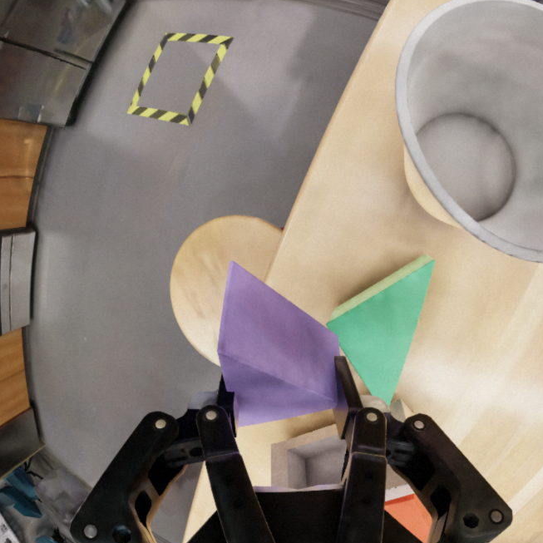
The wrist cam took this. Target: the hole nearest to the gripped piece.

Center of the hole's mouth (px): [330, 461]
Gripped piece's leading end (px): [284, 386]
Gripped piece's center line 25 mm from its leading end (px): [251, 373]
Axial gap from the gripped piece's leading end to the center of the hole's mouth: 75.5 mm
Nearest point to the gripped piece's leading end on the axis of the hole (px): [260, 424]
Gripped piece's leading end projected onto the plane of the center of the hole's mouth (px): [347, 431]

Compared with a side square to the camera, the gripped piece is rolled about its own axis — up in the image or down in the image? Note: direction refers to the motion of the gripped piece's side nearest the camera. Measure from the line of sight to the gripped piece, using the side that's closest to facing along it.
Up

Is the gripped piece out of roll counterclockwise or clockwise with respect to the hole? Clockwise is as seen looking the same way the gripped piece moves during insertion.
Clockwise

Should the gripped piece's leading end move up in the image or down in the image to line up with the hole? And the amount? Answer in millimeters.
24.8 mm down

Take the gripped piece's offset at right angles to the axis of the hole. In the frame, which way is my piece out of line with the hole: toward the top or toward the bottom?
top

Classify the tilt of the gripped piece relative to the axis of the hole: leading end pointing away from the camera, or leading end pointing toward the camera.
Away

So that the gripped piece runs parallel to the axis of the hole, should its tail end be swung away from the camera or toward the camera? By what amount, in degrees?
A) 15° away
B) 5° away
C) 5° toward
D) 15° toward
B

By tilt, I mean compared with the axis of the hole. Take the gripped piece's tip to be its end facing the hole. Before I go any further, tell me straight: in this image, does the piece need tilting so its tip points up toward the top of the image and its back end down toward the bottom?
No

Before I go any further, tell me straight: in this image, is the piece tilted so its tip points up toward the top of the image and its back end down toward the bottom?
Yes
